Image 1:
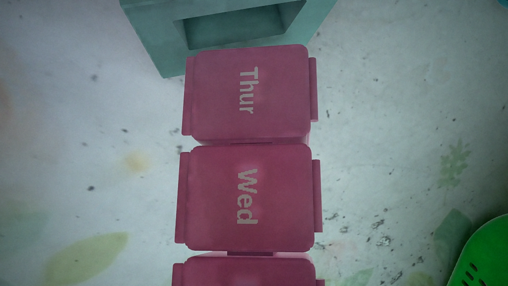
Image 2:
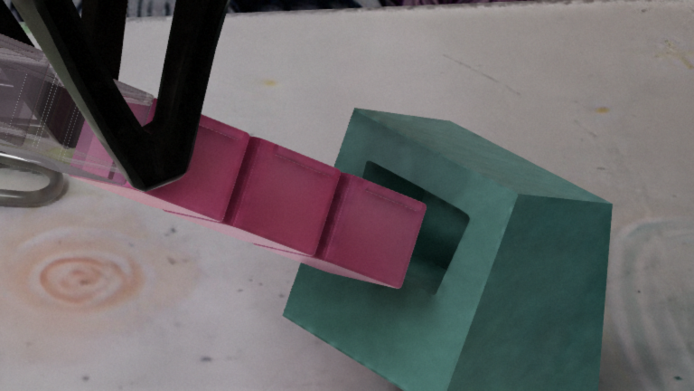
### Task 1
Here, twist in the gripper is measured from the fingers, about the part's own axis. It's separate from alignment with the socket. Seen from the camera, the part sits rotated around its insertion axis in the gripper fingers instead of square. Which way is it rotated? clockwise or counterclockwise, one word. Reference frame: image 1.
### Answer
counterclockwise

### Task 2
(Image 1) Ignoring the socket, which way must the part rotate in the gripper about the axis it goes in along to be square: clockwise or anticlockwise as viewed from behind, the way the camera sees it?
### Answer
clockwise

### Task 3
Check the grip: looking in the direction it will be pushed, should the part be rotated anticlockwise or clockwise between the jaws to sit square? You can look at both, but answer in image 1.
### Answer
It should be rotated clockwise between the jaws.

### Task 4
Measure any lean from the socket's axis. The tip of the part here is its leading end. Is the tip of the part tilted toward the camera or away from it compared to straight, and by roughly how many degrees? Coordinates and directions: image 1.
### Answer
Away from the camera, 12°

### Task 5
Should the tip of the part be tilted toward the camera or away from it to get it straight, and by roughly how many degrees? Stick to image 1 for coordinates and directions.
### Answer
Toward the camera, 12°

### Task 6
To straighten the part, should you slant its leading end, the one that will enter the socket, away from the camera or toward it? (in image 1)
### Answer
toward

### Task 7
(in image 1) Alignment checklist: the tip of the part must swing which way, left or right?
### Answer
left

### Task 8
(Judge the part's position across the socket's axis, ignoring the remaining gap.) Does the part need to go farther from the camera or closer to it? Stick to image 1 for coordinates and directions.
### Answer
Closer to the camera, by 3.2 mm.

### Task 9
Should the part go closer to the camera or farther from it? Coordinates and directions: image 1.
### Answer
Closer

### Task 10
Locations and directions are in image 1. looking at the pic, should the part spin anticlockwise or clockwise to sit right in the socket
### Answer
clockwise

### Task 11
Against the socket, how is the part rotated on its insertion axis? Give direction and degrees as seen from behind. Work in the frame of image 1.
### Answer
Anticlockwise 14°

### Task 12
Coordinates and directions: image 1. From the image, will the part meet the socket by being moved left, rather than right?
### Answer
Yes
